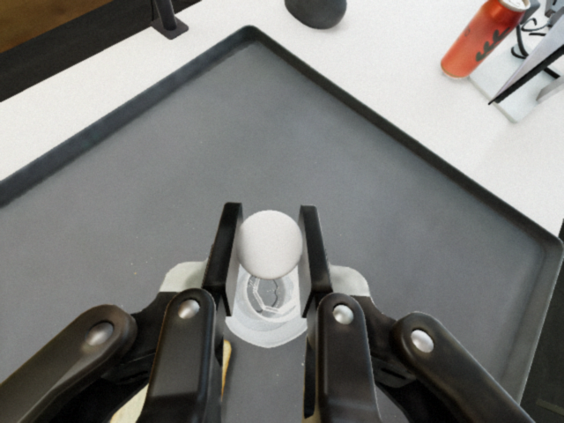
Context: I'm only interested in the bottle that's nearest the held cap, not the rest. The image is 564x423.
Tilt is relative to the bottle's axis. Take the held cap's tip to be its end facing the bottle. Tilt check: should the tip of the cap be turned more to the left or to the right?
left
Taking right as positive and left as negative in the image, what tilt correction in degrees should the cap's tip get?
-3°
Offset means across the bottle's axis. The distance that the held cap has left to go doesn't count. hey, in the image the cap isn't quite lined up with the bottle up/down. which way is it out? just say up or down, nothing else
up
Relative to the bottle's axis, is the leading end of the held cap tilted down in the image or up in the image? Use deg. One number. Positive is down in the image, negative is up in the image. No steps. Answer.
-7
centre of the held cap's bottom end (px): [269, 247]
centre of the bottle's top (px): [278, 287]
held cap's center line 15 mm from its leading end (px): [269, 243]
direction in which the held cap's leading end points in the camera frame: [-0.07, 0.23, 0.97]
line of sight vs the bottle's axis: 7°
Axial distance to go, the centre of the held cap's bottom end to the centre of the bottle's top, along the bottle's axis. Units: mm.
Can't tell exactly from nearly end-on: probably 0 to 7 mm. A look from the side would settle it.
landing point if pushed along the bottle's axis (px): [268, 249]
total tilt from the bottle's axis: 8°
